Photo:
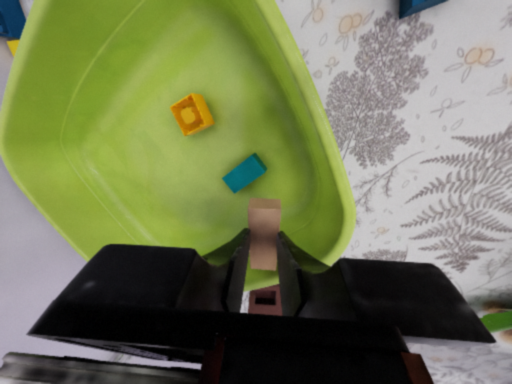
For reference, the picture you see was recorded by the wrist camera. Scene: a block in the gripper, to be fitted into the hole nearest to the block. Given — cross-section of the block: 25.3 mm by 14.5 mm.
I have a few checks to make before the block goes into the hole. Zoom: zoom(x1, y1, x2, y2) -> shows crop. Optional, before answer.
zoom(200, 200, 350, 350)
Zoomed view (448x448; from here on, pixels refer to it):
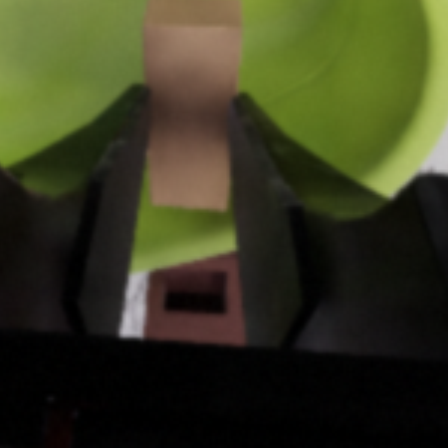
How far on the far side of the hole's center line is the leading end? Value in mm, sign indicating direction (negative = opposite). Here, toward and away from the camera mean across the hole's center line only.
5.2
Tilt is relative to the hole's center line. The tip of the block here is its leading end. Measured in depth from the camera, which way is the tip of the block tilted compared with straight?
Toward the camera
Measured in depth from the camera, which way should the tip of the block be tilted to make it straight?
Away from the camera
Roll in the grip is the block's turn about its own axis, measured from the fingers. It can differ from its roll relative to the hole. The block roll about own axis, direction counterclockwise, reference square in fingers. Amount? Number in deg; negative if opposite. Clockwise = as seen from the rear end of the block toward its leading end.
-2
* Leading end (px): (189, 189)
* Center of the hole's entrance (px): (194, 290)
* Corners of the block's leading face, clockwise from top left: (154, 168), (227, 173), (227, 212), (149, 205)
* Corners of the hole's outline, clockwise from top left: (163, 267), (226, 271), (227, 314), (161, 310)
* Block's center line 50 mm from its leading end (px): (192, 80)
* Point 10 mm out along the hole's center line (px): (195, 281)
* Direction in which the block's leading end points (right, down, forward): [0.01, 0.84, 0.54]
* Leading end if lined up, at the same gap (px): (198, 205)
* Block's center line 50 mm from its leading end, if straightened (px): (191, 99)
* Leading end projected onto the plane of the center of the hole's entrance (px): (187, 276)
